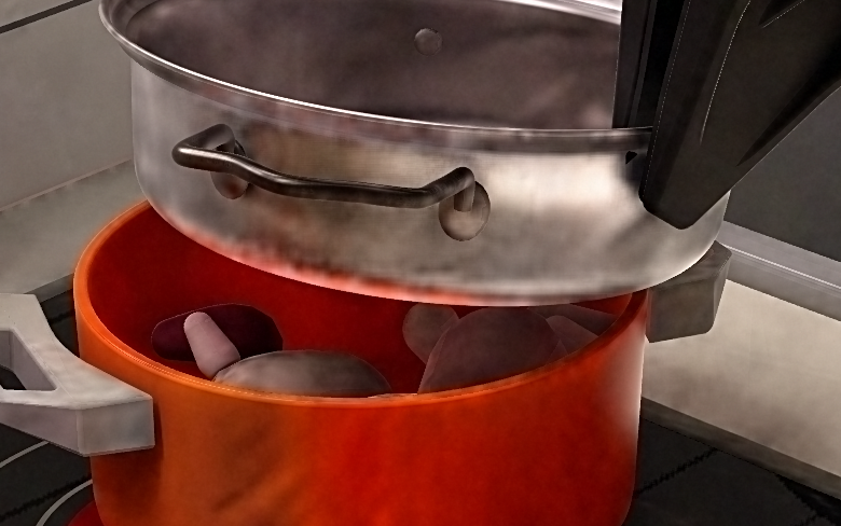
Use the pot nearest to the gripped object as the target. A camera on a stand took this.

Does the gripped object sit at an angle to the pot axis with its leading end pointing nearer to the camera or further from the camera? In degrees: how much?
7° nearer
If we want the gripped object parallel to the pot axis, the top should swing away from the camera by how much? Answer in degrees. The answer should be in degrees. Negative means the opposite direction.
-7
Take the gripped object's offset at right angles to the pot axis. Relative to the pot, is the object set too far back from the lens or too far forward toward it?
Too far forward toward the lens, 1 mm.
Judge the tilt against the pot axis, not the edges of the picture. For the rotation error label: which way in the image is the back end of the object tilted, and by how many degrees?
Right, 6°
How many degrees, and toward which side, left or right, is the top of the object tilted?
6 degrees, right
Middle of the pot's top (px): x=361, y=269
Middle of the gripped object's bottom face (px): x=422, y=222
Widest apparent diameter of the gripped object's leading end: 546 px
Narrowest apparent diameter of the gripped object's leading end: 164 px
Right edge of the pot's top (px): x=650, y=266
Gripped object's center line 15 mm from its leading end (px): x=433, y=123
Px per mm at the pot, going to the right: 6.9
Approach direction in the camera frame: [0.00, 0.91, 0.41]
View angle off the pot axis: 64°
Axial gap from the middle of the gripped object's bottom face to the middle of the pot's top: 8 mm
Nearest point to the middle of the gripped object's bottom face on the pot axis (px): x=361, y=219
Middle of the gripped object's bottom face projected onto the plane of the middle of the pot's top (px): x=423, y=272
